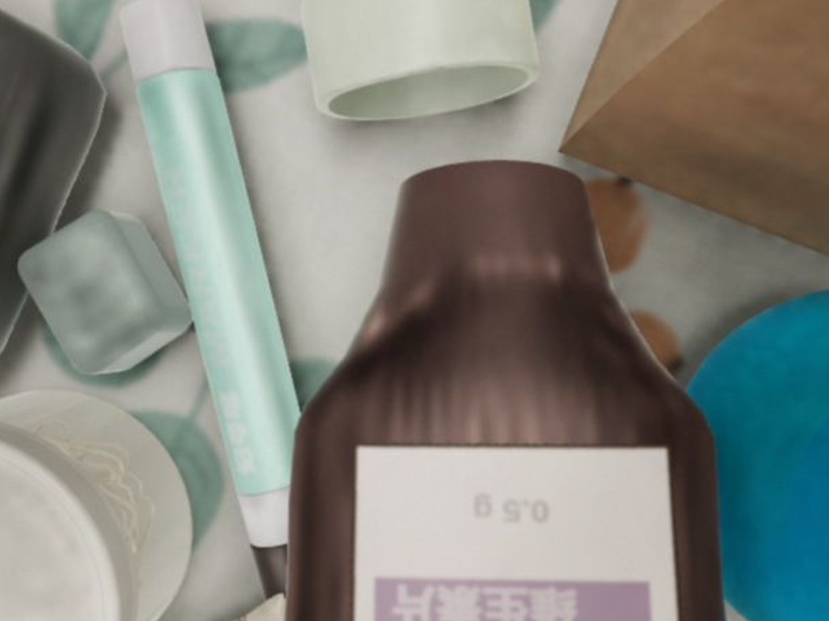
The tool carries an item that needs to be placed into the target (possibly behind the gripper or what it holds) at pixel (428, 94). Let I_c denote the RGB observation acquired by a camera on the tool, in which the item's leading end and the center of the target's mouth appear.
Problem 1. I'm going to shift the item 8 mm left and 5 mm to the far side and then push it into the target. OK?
No. Swing the item's back end 8° right and 16° to the far side, pivoting on its leading end. Then make that move, and slide it straight in.
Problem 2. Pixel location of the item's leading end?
(491, 195)
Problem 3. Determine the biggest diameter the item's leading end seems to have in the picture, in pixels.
192 px
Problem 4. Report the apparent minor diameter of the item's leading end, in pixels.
66 px
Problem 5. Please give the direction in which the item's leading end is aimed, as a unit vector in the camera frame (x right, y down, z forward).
[0.02, -0.98, 0.19]
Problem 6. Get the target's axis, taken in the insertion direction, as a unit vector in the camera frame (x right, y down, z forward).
[-0.14, -0.99, -0.08]
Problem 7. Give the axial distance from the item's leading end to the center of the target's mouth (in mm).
20 mm
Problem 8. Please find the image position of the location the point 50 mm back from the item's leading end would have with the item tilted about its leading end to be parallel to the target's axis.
(529, 479)
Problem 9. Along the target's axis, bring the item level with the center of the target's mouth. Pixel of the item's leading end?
(475, 79)
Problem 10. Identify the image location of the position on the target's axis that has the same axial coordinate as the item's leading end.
(443, 204)
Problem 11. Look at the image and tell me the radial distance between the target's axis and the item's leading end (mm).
10 mm
